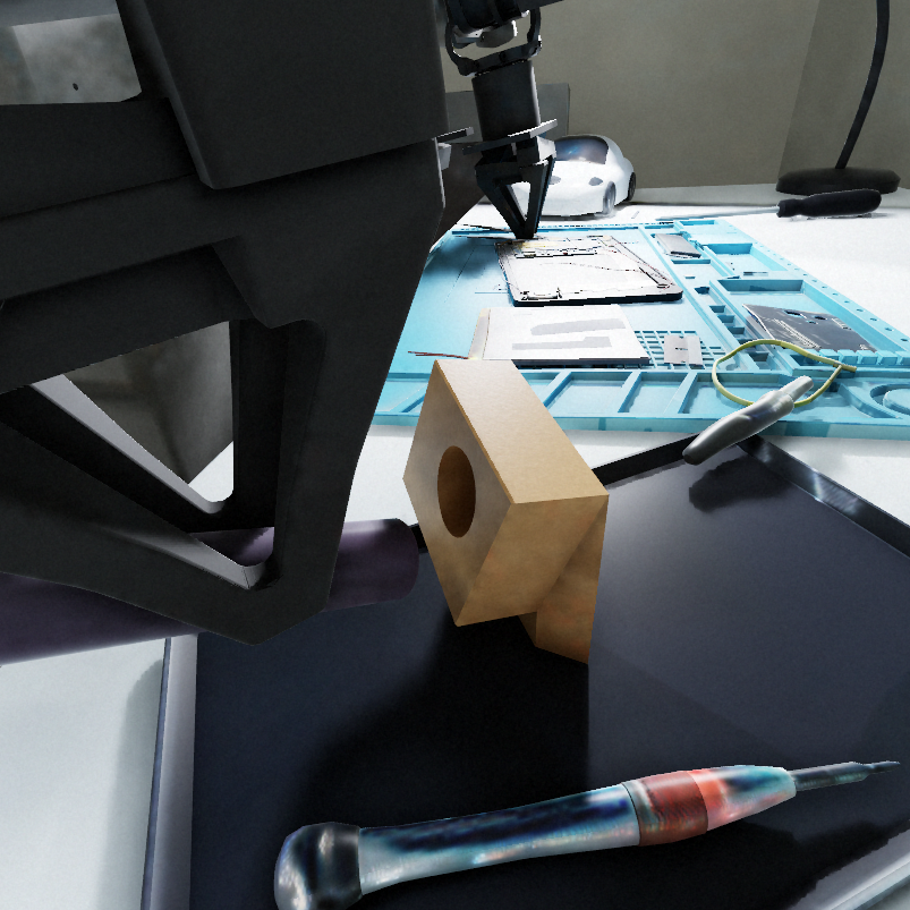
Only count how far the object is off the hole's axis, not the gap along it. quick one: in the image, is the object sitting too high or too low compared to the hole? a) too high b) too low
b
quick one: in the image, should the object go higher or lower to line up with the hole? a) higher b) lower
a
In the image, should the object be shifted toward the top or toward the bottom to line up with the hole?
Toward the top
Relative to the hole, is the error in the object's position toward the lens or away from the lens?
Away from the lens
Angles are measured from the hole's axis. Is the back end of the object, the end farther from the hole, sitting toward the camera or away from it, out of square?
Toward the camera
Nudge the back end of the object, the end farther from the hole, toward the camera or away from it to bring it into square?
Away from it
